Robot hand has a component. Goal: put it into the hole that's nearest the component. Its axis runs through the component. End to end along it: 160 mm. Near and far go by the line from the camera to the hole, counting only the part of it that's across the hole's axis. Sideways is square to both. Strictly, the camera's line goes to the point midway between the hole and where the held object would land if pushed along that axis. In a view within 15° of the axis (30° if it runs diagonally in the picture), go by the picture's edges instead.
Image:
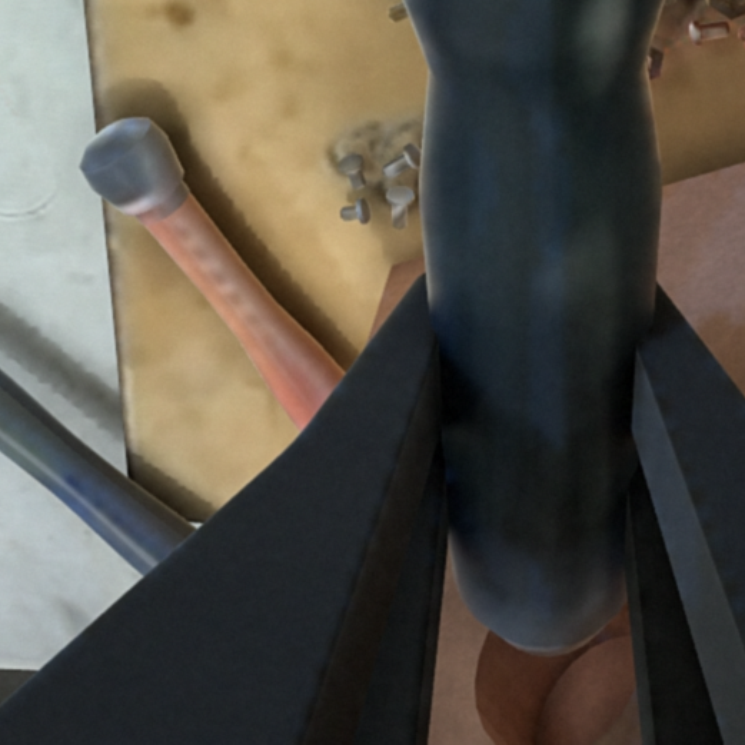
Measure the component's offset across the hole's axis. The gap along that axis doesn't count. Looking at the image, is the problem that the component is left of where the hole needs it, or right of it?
It's right of it.
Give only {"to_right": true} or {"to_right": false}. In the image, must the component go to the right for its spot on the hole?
{"to_right": false}
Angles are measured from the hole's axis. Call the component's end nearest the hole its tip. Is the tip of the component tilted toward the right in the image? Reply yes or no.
no
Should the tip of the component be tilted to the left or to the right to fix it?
The tip should be tilted to the right.
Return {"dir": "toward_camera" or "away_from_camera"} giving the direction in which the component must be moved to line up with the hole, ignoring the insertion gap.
{"dir": "away_from_camera"}
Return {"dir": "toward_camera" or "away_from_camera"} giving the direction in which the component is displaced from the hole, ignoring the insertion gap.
{"dir": "toward_camera"}
